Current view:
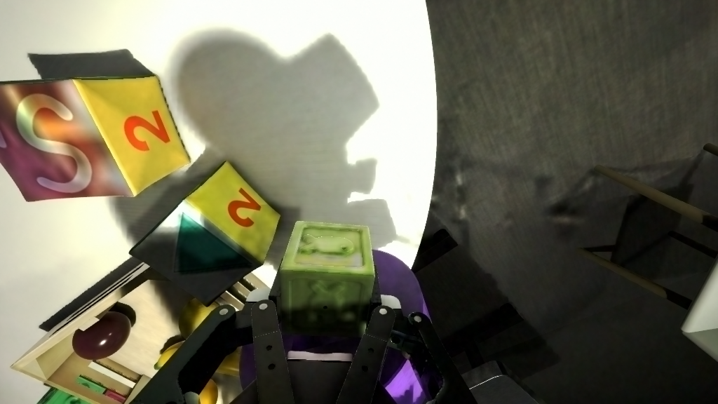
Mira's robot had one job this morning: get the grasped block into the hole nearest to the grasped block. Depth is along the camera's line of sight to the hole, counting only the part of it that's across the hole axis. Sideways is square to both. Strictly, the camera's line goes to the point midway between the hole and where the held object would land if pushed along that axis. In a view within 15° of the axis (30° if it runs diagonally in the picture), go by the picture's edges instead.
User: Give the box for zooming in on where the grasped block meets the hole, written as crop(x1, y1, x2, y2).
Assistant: crop(190, 180, 410, 400)
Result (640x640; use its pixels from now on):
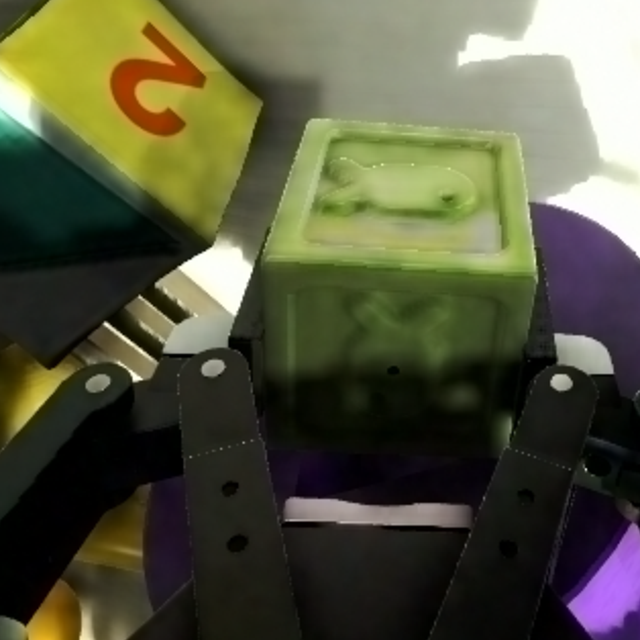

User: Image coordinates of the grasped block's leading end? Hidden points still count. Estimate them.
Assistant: (395, 362)

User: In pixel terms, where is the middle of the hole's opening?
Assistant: (403, 382)

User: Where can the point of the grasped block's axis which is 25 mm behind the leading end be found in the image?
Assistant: (401, 285)

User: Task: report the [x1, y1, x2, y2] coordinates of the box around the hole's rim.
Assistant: [292, 282, 504, 505]

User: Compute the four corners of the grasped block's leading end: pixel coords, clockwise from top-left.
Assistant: (307, 281), (496, 292), (506, 463), (263, 453)

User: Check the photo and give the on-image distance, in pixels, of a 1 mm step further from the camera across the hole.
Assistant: 2.7

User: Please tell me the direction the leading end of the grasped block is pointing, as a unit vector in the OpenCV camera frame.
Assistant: [-0.11, 0.89, 0.44]

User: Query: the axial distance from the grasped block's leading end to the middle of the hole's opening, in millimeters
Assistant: 14.8

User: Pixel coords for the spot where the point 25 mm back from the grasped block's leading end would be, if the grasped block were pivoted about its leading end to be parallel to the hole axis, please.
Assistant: (355, 292)

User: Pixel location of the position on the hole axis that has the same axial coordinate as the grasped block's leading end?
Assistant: (382, 345)

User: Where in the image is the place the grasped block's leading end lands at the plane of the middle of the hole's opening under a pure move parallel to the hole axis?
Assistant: (417, 399)

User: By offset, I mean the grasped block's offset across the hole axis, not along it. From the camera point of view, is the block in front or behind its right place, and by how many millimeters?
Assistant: In front, 7.9 mm

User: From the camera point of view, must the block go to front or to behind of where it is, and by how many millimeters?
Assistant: To behind, 7.9 mm

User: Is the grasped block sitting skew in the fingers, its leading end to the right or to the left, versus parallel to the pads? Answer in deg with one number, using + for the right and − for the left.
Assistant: 0

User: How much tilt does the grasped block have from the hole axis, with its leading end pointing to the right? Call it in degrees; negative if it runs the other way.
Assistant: -23

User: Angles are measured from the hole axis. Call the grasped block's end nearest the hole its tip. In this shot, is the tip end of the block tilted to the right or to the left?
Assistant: It's tilted to the left.

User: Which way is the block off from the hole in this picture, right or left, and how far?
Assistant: Right, 0.9 mm
